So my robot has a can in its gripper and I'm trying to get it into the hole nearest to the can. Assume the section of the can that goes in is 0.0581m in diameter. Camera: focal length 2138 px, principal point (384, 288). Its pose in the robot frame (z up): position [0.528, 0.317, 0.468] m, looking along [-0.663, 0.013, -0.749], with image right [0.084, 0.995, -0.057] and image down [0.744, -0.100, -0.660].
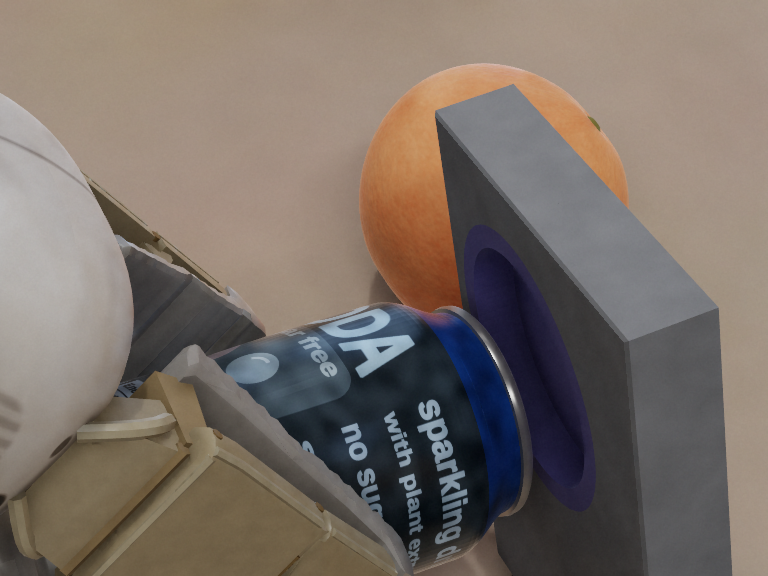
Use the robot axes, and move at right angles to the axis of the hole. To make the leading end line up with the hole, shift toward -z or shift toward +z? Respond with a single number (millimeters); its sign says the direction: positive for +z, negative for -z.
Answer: 31.5

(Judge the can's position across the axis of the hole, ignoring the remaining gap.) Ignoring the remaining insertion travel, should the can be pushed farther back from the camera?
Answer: No.

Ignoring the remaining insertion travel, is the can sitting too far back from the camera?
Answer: Yes.

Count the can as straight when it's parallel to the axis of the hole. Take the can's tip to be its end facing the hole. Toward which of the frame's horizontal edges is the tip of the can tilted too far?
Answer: Toward the bottom edge

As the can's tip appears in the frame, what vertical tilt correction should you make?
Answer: Tip tilted up

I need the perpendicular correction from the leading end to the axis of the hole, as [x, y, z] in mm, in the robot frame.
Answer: [15.7, 5.2, 31.5]

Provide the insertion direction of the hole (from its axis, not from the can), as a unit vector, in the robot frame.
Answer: [-0.31, 0.95, 0.00]

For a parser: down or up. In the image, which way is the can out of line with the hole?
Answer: down

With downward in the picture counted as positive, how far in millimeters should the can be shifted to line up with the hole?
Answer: -5.3 mm

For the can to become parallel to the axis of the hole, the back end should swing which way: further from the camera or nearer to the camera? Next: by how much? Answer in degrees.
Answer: further, 9°

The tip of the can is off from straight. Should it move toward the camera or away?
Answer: toward

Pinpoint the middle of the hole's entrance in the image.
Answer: (526, 368)

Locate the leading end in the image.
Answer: (479, 409)

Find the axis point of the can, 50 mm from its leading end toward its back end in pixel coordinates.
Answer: (298, 469)

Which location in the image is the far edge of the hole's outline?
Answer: (496, 380)

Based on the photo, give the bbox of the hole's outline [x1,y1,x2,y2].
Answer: [473, 248, 583, 488]

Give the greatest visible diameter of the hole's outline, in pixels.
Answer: 256 px

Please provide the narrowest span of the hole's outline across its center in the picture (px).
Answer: 69 px

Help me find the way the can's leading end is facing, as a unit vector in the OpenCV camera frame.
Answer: [0.89, -0.27, 0.37]

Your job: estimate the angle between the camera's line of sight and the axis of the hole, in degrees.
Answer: 74°

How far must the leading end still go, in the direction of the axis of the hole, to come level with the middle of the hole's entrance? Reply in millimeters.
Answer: 5.5 mm

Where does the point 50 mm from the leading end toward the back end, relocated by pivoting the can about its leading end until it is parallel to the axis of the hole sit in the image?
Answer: (293, 479)

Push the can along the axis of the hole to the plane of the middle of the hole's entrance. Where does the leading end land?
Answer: (499, 402)
